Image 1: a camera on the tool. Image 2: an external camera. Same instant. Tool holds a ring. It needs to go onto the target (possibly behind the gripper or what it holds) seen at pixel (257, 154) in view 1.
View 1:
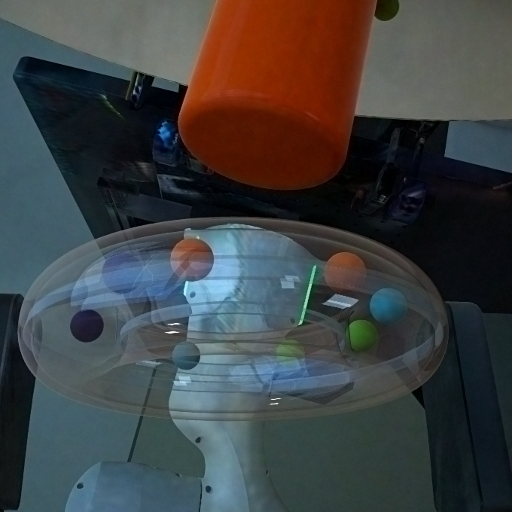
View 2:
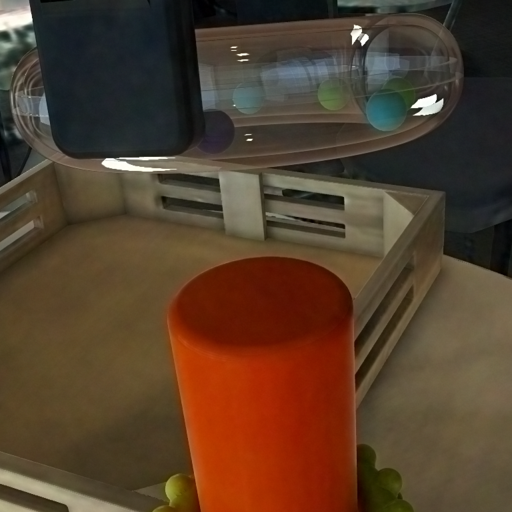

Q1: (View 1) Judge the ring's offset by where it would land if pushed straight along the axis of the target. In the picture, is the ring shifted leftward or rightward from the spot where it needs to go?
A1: It's shifted rightward.

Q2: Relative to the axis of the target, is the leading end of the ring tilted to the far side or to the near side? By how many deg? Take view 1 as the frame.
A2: Far side, 6 deg

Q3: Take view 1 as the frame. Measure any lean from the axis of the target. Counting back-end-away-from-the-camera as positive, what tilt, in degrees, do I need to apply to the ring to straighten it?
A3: 6 degrees
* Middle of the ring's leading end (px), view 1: x=232, y=291
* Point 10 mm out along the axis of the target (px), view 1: x=247, y=192
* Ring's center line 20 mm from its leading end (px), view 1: x=232, y=386
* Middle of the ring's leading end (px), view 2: x=246, y=143
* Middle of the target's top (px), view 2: x=259, y=296
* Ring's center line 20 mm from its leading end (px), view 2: x=235, y=35
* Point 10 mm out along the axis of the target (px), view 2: x=255, y=255
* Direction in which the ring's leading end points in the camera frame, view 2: [0.07, 0.94, 0.32]
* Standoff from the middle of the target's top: 33.5 mm
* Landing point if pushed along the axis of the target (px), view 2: x=260, y=290
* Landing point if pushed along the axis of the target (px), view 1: x=267, y=155
